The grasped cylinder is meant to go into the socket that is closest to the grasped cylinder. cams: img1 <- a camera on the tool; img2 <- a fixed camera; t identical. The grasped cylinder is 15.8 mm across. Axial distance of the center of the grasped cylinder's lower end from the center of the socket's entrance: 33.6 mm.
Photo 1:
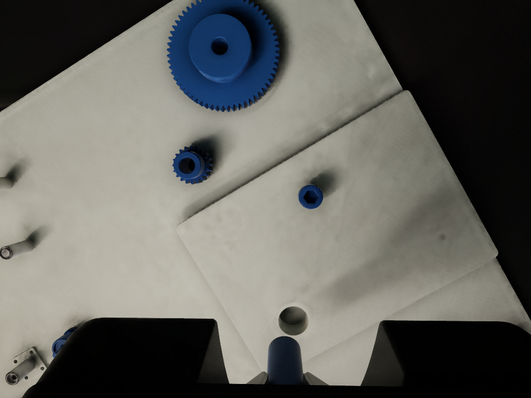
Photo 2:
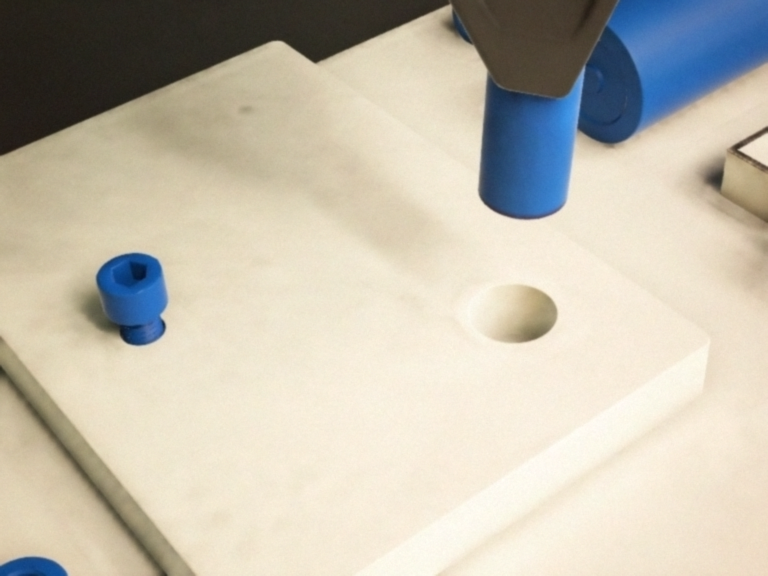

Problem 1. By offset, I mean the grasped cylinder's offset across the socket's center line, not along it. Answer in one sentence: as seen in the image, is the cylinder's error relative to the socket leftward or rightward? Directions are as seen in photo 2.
Its error is rightward.
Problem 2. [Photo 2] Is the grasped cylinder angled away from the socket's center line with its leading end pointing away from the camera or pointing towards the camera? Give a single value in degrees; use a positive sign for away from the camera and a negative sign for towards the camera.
0
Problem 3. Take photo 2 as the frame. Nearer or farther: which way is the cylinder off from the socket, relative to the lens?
Nearer
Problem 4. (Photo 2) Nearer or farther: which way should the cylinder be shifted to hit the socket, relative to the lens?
Farther
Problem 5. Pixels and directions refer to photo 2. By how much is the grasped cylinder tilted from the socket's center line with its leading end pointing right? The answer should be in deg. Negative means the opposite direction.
-4
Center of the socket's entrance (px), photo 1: (293, 320)
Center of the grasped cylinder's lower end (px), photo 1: (284, 350)
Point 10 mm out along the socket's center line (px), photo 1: (294, 328)
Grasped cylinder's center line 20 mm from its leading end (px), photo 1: (285, 377)
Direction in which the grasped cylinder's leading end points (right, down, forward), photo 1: [0.04, -0.16, 0.99]
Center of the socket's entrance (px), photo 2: (512, 312)
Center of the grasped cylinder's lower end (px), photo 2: (522, 194)
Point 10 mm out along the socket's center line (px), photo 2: (513, 273)
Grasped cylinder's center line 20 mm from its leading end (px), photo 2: (532, 98)
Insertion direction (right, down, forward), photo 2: [0.05, 0.75, 0.66]
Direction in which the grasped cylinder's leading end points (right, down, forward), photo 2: [-0.02, 0.75, 0.66]
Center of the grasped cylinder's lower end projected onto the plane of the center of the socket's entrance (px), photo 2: (519, 332)
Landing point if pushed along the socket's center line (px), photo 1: (283, 321)
